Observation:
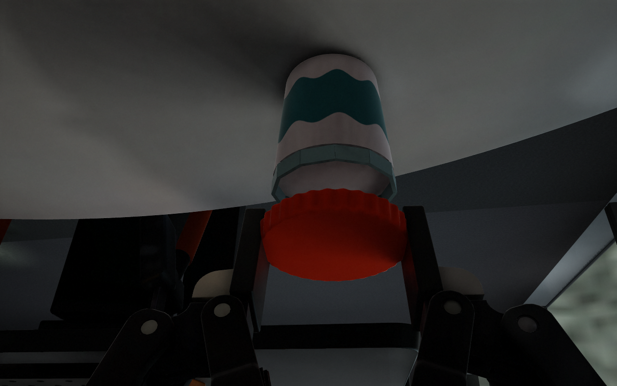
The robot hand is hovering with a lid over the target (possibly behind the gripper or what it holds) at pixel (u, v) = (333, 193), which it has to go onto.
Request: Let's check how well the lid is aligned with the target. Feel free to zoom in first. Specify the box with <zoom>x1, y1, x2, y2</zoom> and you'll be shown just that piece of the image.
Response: <zoom>270, 100, 540, 370</zoom>
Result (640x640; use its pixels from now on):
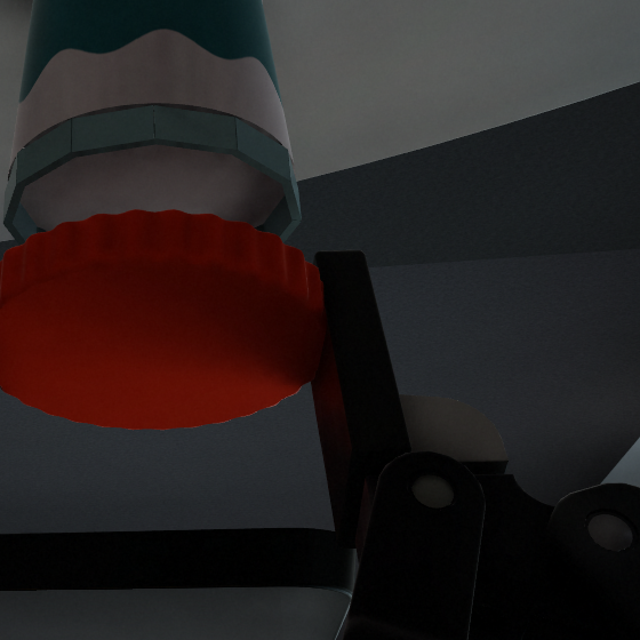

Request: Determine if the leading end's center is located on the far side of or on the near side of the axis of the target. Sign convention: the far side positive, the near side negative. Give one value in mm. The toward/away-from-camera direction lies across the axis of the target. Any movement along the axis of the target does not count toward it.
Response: 0

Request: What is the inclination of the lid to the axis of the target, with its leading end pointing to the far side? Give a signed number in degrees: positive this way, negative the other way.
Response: 6

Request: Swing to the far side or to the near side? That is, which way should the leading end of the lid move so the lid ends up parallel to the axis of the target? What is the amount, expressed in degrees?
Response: 6° to the near side

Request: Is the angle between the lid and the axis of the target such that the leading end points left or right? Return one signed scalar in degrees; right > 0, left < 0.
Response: 0

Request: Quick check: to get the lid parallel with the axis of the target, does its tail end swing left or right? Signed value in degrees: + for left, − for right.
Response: 0
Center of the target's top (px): (151,222)
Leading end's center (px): (150,309)
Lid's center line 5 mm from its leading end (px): (151,339)
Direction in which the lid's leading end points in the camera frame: [0.02, -0.81, 0.58]

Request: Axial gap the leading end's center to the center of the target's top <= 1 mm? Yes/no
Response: No
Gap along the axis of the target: 15 mm
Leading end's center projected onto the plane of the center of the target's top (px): (148,223)
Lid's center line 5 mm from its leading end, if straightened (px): (151,340)
